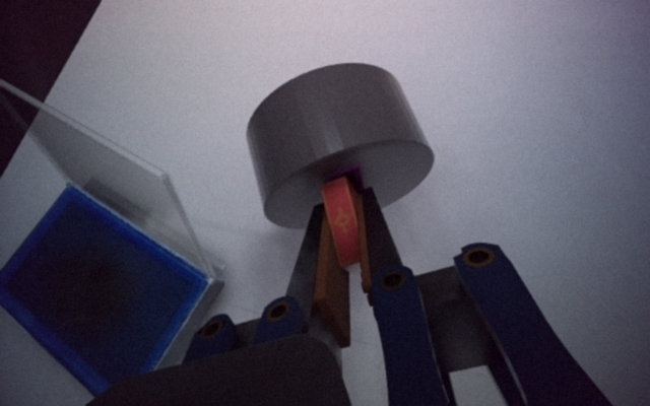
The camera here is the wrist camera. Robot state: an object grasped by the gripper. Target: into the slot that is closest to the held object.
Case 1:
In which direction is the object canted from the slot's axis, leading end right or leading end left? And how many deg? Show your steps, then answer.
Leading end at (347,198)
10 mm back along its center line: (353,220)
If it were straight, that would be at (354,220)
The difference has a component of 1.7 px left
At about 2.41 px/mm, that's 1.7 / 2.41 = 0.7 mm
Its rear end leans asin(0.7 / 10) = 4° that way, so its leading end points right
So: 4 deg right
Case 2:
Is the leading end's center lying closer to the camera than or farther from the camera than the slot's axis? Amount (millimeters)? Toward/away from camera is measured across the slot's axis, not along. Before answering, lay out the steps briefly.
Leading end at (347,198), slot at (350,193)
Gap along the axis ≈ 3.3 mm
Pushed straight in, it lands at (344,192)
Its miss has a component of 3.4 px closer to the camera
Scale that way ≈ 0.87 px/mm
Offset = 3.4 / 0.87 = 3.9 mm
So: 3.9 mm closer
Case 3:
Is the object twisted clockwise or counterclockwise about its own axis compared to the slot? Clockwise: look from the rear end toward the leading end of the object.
Counterclockwise
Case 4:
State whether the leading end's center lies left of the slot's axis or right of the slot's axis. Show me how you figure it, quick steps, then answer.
Leading end at (347,198), slot at (350,193)
Gap along the axis ≈ 3.3 mm
Pushed straight in, it lands at (344,192)
Its miss has a component of 4.7 px left
Scale that way ≈ 2.3 px/mm
Offset = 4.7 / 2.3 = 2.0 mm
So: Left
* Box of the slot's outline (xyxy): [329, 167, 366, 213]
